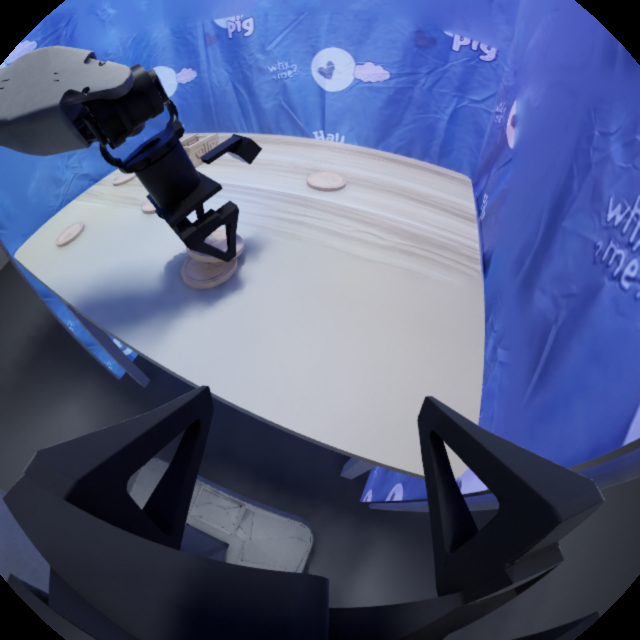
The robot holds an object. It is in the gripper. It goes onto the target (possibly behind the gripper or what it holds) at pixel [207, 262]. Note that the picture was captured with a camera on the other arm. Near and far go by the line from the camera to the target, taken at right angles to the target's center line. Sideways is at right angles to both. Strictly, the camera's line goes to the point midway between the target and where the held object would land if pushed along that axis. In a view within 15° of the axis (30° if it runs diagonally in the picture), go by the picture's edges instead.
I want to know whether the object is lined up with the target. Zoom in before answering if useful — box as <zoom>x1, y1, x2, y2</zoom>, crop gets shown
<zoom>160, 200, 280, 320</zoom>
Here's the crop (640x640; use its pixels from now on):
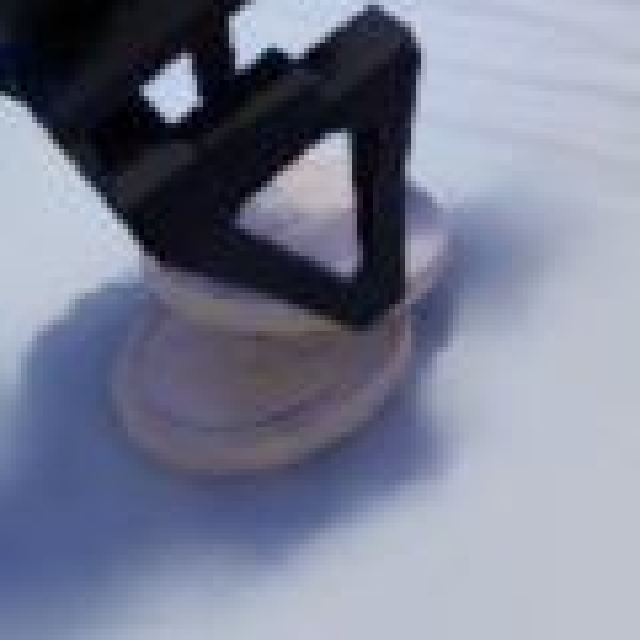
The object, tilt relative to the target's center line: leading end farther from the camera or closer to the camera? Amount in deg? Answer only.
Closer, 6°
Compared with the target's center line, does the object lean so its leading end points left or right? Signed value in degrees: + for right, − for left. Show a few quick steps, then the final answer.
Leading end at (293,253)
10 mm back along its center line: (293,219)
If it were straight, that would be at (284,223)
The difference has a component of 9.5 px right
At about 3.97 px/mm, that's 9.5 / 3.97 = 2.4 mm
Its upper end leans asin(2.4 / 10) = 14° that way, so its leading end points left
=> -14
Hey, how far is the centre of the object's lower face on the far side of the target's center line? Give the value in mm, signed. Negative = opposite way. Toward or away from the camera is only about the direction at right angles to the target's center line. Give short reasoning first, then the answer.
Leading end at (293,253), target at (255,335)
Gap along the axis ≈ 11.7 mm
Pushed straight on, it lands at (302,288)
Its miss has a component of 30.0 px farther from the camera
Scale that way ≈ 2.38 px/mm
Offset = 30.0 / 2.38 = 12.6 mm
=> 12.6
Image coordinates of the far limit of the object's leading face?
(268,186)
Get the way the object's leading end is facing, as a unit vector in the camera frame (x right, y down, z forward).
[-0.21, 0.72, 0.66]
